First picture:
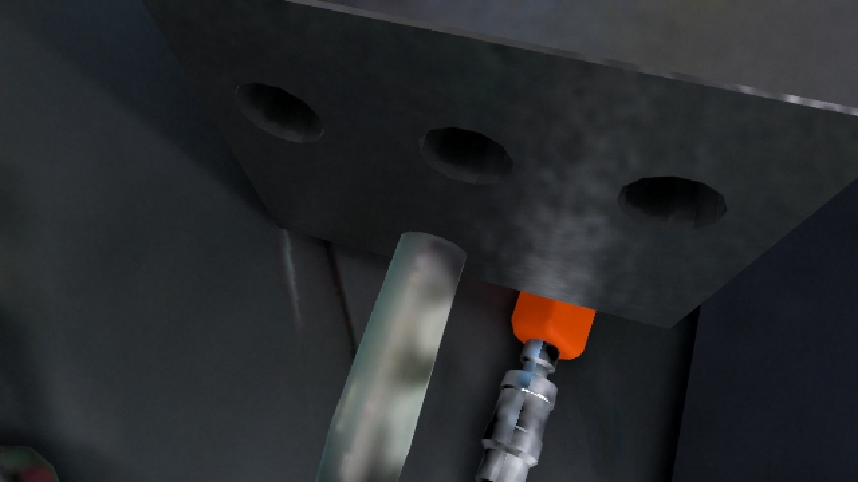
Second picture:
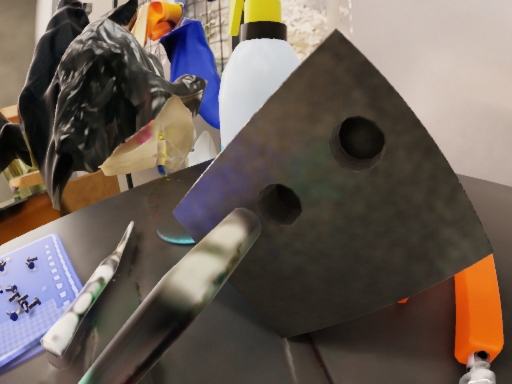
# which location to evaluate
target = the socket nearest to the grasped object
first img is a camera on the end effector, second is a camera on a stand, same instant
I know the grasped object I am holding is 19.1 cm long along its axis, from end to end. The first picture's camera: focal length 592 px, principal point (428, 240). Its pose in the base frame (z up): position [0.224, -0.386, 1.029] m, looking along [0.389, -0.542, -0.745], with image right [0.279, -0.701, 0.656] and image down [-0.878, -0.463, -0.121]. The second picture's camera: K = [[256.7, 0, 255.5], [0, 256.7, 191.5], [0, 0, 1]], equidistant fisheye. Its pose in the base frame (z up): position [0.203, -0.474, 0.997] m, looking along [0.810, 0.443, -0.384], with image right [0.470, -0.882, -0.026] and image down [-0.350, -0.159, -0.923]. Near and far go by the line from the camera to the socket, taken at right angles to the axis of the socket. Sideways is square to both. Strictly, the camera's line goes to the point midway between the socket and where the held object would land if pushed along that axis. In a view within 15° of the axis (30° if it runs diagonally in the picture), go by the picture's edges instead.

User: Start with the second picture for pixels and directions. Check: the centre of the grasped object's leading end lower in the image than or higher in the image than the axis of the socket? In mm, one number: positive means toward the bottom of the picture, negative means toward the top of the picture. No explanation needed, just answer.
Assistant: -3.5
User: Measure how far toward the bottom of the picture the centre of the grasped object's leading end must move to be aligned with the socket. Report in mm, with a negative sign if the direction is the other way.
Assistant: 3.5
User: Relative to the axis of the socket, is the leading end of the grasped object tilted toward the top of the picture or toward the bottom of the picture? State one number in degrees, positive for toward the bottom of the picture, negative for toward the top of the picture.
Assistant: -4
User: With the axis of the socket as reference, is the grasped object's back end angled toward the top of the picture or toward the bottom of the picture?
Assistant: down
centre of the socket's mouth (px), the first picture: (465, 157)
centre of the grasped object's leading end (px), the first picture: (434, 245)
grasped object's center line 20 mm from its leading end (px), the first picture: (392, 366)
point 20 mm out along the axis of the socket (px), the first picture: (434, 257)
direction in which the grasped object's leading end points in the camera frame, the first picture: [0.31, -0.90, 0.31]
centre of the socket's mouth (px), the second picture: (279, 206)
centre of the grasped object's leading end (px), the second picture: (245, 223)
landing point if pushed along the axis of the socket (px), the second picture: (272, 199)
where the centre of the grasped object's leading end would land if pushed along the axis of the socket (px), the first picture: (465, 146)
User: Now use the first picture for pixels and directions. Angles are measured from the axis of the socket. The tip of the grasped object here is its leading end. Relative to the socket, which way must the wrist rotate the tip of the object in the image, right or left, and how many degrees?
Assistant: Left, 2 degrees
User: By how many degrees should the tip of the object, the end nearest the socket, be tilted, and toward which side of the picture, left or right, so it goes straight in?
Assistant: 2° to the left
